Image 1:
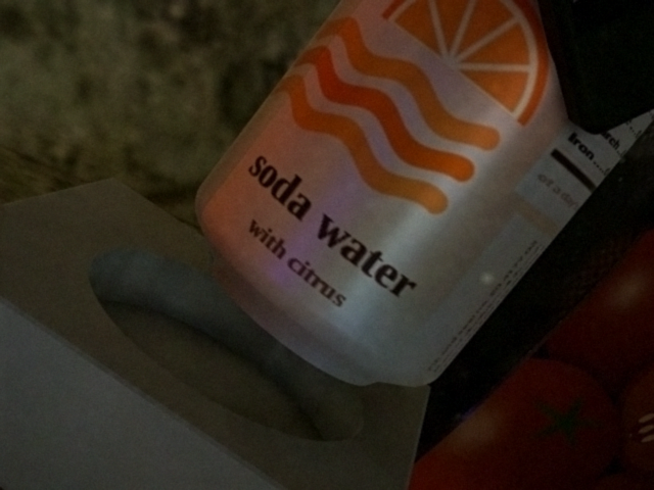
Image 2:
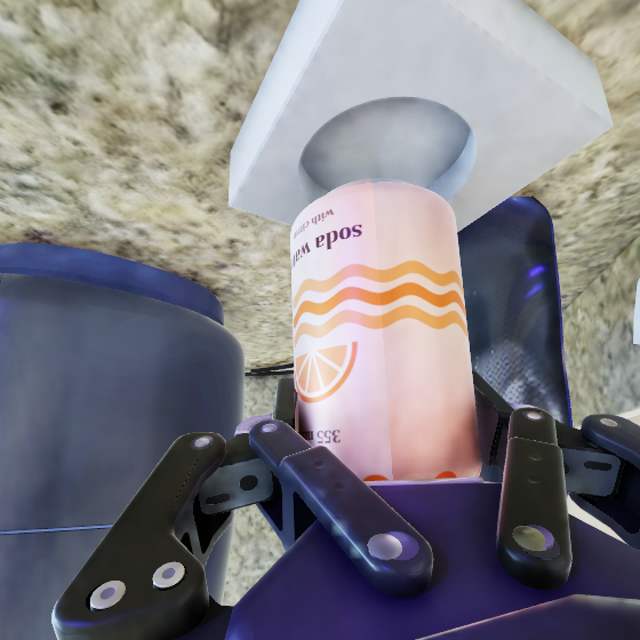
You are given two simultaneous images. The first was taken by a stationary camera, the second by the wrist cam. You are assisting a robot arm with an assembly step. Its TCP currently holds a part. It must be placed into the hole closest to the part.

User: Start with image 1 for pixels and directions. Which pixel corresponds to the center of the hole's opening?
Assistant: (231, 339)

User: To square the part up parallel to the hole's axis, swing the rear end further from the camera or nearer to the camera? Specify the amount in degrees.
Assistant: nearer, 4 degrees

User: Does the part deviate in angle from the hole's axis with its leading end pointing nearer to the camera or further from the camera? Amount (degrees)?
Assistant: nearer, 4 degrees

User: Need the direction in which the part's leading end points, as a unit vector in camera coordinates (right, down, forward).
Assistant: [-0.61, 0.78, 0.15]

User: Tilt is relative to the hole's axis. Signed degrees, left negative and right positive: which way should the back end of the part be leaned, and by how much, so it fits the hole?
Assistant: -6°

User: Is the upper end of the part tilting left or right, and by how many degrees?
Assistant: Right, 6 degrees

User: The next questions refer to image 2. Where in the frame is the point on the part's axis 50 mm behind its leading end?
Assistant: (377, 328)

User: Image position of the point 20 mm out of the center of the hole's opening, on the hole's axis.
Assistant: (388, 216)

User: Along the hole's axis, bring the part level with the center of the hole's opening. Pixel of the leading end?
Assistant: (367, 186)

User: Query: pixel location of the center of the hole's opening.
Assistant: (384, 174)

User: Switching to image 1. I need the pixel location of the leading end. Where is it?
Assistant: (290, 317)

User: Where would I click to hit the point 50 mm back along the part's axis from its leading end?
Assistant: (433, 138)

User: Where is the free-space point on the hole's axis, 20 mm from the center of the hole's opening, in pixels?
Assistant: (277, 266)

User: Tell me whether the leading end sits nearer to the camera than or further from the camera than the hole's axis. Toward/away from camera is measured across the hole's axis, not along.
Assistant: nearer

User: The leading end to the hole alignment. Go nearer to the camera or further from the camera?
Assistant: further

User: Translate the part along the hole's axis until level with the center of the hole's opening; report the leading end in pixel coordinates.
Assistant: (261, 362)

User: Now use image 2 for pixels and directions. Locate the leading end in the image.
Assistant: (369, 211)

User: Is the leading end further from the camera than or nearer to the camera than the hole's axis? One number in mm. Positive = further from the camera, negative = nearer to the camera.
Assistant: +5

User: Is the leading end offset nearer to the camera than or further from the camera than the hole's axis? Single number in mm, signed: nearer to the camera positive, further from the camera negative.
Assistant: -5
